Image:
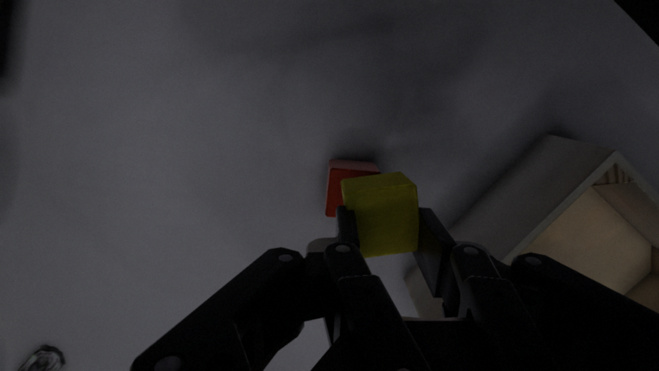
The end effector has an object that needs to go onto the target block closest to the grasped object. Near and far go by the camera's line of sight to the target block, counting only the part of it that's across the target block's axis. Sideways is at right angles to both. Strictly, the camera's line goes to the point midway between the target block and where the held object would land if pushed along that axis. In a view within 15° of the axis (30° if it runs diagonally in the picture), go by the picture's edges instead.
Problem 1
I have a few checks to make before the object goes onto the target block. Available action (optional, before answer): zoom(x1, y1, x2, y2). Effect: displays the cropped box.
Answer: zoom(290, 100, 420, 230)
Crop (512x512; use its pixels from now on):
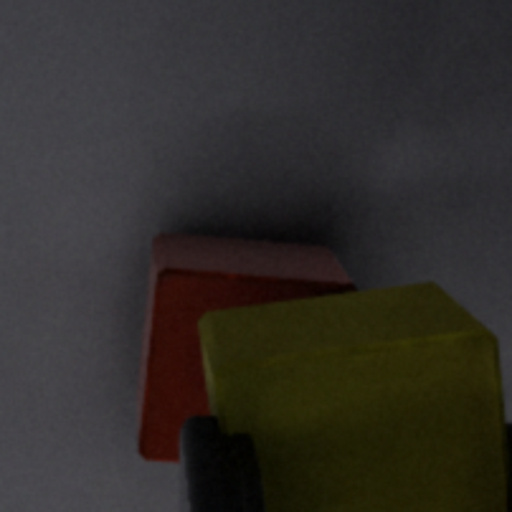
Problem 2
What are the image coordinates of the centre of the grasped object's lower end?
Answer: [332, 412]
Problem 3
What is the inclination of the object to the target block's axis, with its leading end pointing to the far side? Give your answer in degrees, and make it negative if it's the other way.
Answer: 1
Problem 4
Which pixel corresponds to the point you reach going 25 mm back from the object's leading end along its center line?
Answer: [365, 475]
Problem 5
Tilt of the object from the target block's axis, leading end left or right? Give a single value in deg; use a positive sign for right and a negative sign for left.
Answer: -1
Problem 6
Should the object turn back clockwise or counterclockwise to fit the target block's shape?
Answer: clockwise
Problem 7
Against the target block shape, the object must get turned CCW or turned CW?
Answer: CW
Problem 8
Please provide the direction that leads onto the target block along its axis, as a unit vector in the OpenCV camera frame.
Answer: [-0.02, -0.25, 0.97]
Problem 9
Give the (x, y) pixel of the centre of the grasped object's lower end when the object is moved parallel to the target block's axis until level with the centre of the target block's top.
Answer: [303, 346]
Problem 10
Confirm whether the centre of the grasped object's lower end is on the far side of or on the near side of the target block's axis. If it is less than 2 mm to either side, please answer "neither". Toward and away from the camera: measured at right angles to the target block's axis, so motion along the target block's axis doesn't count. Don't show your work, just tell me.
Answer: neither
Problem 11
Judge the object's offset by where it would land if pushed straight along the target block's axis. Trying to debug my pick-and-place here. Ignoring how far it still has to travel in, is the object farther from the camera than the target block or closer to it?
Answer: Closer
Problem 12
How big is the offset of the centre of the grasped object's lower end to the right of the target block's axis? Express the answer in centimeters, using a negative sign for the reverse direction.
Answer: 0.89
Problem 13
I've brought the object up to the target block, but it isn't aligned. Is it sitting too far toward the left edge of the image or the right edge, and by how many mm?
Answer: The right edge, 8.9 mm
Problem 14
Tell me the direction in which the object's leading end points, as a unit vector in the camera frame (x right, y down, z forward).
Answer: [-0.03, -0.23, 0.97]
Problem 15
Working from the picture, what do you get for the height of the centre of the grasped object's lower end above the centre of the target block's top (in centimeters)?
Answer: 3.12 cm
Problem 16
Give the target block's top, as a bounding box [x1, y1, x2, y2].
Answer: [136, 266, 361, 478]
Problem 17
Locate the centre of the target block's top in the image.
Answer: [247, 374]
